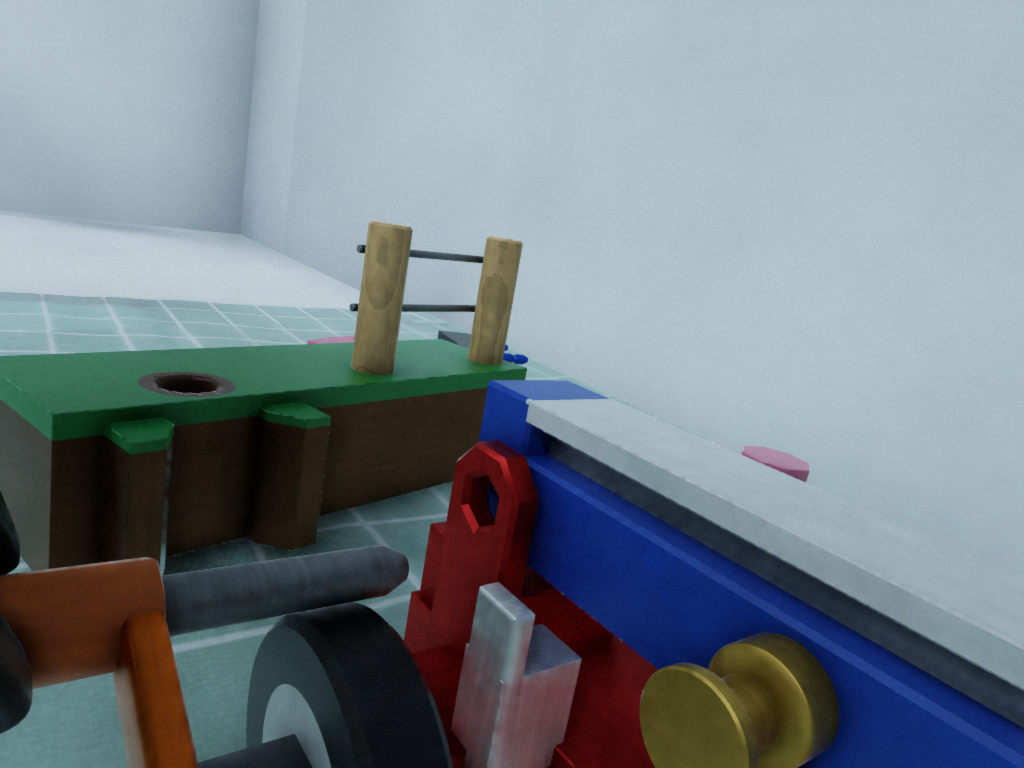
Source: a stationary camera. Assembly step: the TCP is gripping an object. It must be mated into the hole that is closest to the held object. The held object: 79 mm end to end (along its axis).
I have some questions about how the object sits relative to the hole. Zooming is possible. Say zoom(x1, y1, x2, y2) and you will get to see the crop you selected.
zoom(160, 330, 570, 740)
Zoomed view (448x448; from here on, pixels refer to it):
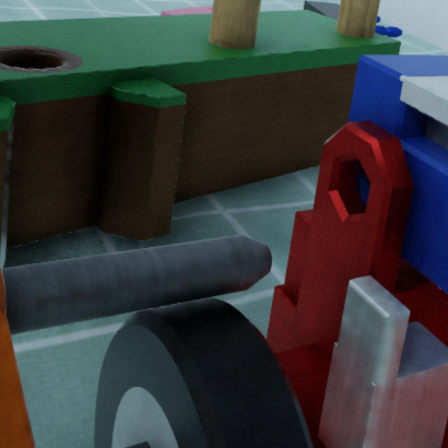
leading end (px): [265, 258]
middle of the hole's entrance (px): [348, 187]
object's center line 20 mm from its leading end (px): [134, 280]
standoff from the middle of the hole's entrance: 13.1 mm
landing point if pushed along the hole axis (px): [338, 245]
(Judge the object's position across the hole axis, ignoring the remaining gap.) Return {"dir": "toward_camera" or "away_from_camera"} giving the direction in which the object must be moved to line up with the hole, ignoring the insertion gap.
{"dir": "toward_camera"}
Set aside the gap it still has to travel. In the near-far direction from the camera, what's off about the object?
It's too far from the camera.
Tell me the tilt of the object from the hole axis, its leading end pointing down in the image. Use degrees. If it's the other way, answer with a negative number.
0
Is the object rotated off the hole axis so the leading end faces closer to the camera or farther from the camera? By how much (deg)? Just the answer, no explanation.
1 deg farther
